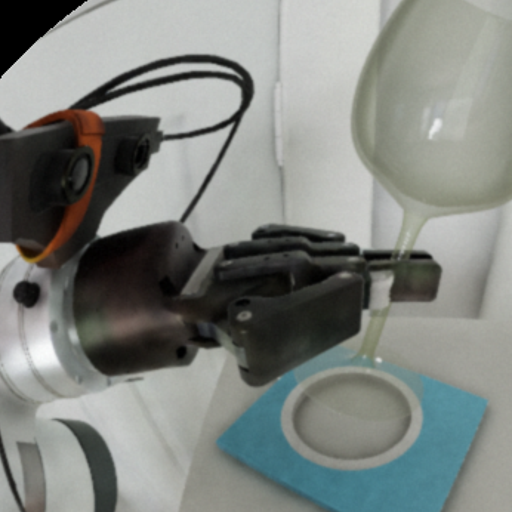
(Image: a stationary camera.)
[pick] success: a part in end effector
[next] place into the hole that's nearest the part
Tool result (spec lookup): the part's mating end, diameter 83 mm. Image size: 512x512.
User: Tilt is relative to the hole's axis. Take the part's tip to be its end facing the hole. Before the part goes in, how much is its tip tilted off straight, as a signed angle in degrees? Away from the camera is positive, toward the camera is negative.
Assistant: -2.1°

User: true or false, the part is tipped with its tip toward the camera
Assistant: true

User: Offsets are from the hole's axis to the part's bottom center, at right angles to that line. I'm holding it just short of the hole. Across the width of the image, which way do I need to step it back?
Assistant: To the left.

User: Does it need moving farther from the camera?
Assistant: Yes.

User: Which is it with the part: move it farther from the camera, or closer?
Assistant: Move it farther from the camera, 8.3 mm.

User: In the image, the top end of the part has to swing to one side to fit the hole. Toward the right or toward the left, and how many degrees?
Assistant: Toward the left, 14.8°

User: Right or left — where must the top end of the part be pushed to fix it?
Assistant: It must be pushed to the left.

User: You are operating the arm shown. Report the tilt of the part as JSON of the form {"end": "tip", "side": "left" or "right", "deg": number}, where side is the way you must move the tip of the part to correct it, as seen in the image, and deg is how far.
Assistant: {"end": "tip", "side": "right", "deg": 14.8}
